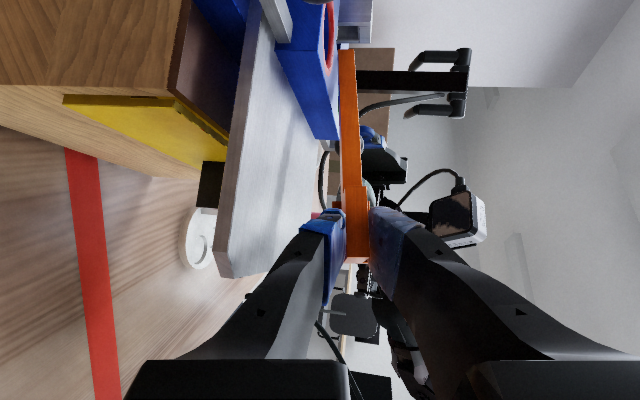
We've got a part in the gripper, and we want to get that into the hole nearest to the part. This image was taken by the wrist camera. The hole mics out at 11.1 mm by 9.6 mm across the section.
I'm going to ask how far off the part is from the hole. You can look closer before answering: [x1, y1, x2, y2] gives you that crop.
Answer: [270, 0, 390, 120]
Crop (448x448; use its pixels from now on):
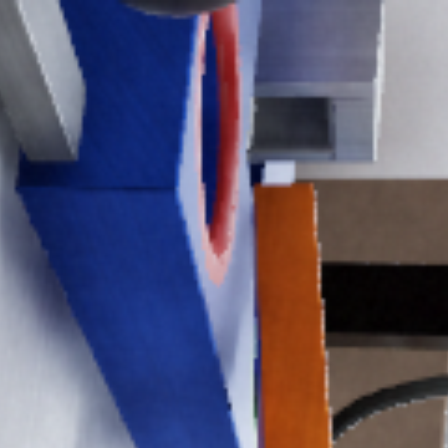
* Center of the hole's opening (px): (287, 124)
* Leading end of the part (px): (282, 195)
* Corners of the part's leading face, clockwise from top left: (253, 181), (314, 181), (310, 210), (251, 210)
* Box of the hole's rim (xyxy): [242, 98, 329, 148]
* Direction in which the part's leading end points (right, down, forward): [0.00, -0.96, 0.29]
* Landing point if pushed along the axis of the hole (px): (290, 116)
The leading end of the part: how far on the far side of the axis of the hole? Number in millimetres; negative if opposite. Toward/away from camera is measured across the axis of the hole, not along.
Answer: -1.7
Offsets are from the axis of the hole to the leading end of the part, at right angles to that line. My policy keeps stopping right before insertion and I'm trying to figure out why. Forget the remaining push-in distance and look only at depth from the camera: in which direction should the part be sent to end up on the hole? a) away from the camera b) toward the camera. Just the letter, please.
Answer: a
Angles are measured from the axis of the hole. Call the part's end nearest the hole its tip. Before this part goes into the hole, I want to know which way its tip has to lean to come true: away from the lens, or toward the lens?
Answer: Toward the lens
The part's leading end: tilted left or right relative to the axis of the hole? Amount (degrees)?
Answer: Left, 6°
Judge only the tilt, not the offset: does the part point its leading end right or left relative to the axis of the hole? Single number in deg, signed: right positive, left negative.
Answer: -6
